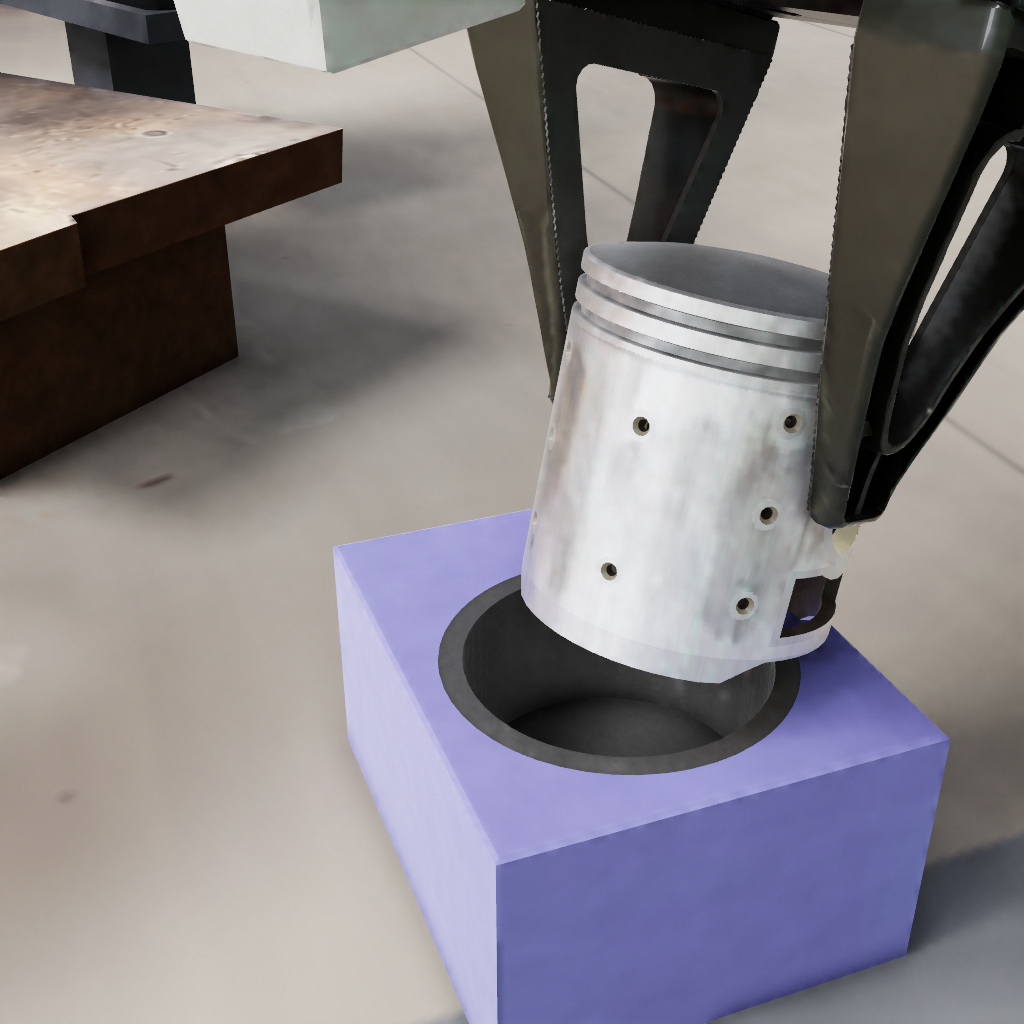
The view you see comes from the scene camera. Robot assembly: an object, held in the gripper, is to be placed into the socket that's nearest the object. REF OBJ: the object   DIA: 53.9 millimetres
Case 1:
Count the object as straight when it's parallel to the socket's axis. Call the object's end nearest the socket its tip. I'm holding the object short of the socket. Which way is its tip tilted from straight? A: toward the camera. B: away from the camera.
A

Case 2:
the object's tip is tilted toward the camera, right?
yes

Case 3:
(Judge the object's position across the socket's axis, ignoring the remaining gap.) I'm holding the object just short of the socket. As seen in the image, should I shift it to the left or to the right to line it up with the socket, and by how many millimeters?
To the left, 9 mm

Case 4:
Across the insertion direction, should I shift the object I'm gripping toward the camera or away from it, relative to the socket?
I should shift it toward the camera.

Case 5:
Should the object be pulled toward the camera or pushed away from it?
pulled

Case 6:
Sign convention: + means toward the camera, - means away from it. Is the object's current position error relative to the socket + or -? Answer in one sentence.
The error is -.

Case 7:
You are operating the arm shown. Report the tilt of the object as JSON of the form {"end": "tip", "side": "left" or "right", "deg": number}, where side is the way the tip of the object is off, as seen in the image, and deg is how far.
{"end": "tip", "side": "left", "deg": 9}

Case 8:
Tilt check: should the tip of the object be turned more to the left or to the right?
right

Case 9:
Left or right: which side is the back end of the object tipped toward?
Right
